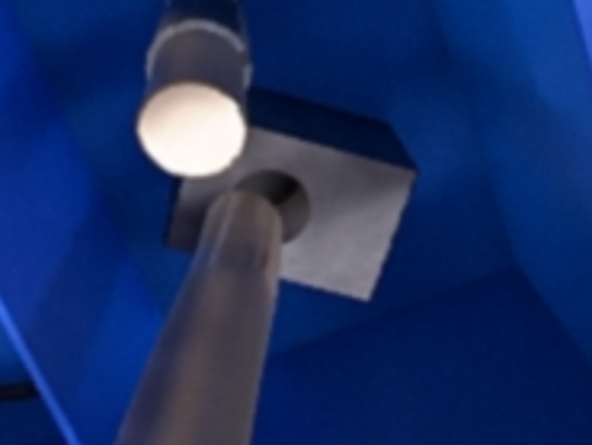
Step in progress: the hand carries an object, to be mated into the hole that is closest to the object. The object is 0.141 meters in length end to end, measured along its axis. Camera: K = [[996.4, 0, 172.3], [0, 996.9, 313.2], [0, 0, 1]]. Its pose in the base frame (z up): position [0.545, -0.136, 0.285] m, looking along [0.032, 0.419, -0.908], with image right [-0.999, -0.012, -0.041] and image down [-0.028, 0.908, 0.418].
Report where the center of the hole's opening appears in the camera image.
(269, 208)
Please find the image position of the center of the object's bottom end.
(244, 225)
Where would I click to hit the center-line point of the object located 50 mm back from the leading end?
(221, 307)
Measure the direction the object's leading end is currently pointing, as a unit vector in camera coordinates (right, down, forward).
[0.15, -0.40, 0.91]
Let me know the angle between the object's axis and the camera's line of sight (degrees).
19°
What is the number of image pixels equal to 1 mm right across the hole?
4.1
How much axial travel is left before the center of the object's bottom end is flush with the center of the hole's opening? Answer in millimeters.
8.8 mm
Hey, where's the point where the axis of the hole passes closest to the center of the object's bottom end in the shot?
(271, 220)
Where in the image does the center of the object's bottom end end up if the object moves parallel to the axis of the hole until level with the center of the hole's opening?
(243, 213)
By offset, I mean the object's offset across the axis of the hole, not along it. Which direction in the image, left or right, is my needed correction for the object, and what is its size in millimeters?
Right, 6.4 mm
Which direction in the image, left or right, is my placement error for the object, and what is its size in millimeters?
Left, 6.4 mm
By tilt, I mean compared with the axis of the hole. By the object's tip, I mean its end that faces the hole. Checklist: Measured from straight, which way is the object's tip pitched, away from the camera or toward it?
The tip is pitched 2° away from the camera.
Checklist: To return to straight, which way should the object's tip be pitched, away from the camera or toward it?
The tip should be pitched 2° toward the camera.
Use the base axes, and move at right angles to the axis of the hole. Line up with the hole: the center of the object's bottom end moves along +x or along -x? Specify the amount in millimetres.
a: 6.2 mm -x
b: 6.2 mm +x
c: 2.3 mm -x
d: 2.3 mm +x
a
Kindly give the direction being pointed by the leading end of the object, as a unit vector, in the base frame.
[-0.11, 0.02, -0.99]
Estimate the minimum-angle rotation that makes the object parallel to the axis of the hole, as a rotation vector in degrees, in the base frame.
[-1, -7, 0]
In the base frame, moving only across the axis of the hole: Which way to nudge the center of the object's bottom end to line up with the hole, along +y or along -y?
-y
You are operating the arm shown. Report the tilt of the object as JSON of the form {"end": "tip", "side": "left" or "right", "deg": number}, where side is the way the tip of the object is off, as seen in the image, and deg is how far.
{"end": "tip", "side": "right", "deg": 6}
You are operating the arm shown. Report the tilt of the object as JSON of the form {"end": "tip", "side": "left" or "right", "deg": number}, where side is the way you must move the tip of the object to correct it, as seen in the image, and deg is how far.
{"end": "tip", "side": "left", "deg": 6}
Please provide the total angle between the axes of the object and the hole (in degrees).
7°
